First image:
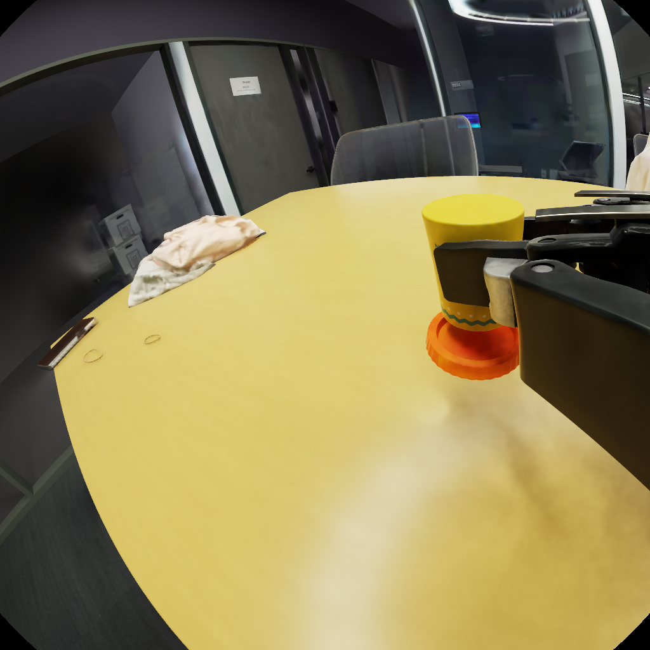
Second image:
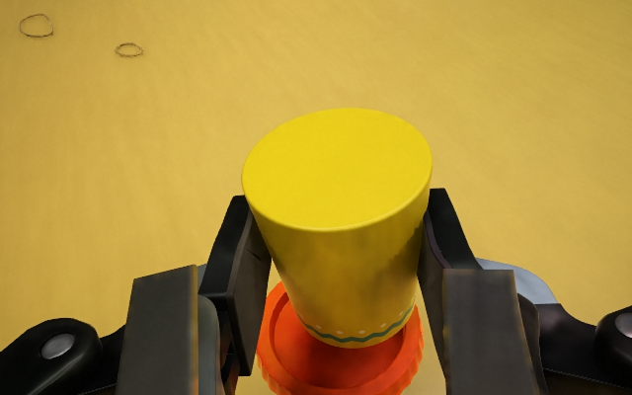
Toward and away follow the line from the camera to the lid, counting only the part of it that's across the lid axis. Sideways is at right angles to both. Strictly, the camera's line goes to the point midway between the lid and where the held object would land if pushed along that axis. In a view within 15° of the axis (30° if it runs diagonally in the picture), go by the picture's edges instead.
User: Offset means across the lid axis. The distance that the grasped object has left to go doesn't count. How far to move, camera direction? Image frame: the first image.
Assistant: 7.0 mm toward the camera.
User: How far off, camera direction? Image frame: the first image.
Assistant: 7.0 mm too far from the camera.
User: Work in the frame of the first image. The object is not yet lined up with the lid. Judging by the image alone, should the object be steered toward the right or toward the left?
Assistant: Toward the right
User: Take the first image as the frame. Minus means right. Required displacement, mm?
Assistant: -0.6 mm
